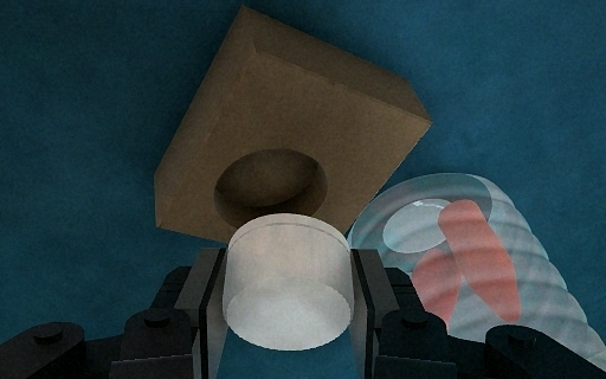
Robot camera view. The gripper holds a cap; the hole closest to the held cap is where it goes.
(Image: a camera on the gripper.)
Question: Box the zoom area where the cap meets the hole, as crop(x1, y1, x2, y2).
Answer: crop(130, 129, 380, 379)
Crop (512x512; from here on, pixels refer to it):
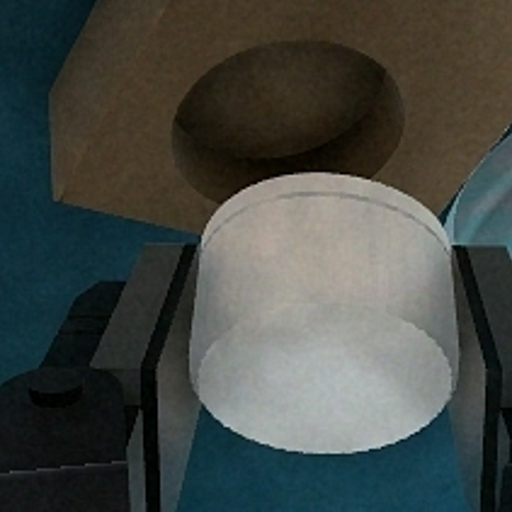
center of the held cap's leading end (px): (326, 255)
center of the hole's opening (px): (290, 131)
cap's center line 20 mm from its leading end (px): (325, 381)
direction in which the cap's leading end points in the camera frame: [-0.01, -0.67, 0.74]
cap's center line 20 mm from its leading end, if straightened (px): (357, 380)
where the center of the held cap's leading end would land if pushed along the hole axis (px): (297, 141)
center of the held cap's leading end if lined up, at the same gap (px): (318, 244)
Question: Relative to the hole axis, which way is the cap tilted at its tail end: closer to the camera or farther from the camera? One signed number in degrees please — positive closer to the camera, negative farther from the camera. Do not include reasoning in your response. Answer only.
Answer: 2
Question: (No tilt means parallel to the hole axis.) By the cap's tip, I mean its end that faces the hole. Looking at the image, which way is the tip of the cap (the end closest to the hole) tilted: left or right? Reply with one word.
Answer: right
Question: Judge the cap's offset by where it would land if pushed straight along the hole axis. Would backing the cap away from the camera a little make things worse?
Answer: Yes
